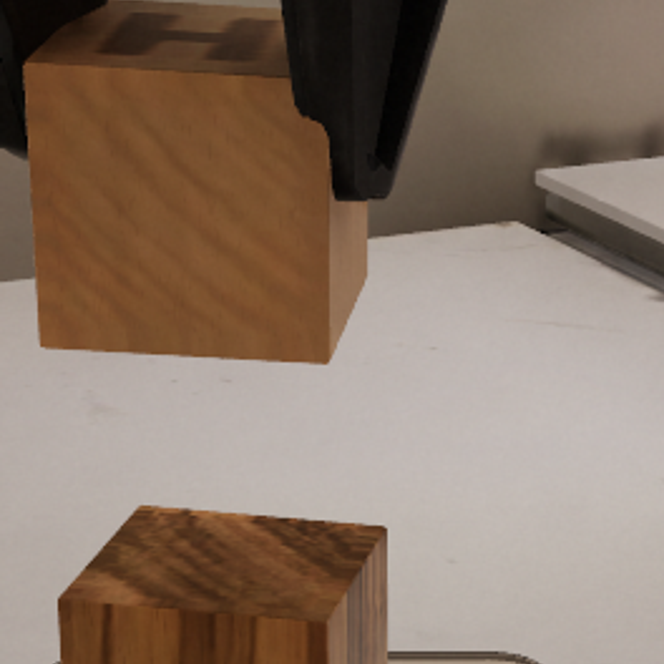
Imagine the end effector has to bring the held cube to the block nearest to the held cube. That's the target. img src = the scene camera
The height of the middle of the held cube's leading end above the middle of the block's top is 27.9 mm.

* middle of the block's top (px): (228, 559)
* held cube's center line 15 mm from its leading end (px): (207, 174)
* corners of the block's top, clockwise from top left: (138, 502), (389, 524), (327, 622), (53, 597)
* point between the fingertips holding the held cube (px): (163, 166)
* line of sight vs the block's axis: 68°
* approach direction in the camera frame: [-0.06, 0.91, 0.41]
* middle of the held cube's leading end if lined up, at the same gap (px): (222, 315)
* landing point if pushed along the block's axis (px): (217, 556)
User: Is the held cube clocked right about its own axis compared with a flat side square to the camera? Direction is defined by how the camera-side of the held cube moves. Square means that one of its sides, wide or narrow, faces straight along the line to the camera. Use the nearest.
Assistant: no
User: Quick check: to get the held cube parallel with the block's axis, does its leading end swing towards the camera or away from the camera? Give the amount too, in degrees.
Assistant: 2° towards
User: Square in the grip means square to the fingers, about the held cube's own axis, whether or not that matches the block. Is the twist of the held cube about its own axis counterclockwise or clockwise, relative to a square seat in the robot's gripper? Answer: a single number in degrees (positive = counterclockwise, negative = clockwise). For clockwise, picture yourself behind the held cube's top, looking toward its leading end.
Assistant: 13
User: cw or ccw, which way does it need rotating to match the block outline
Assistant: cw
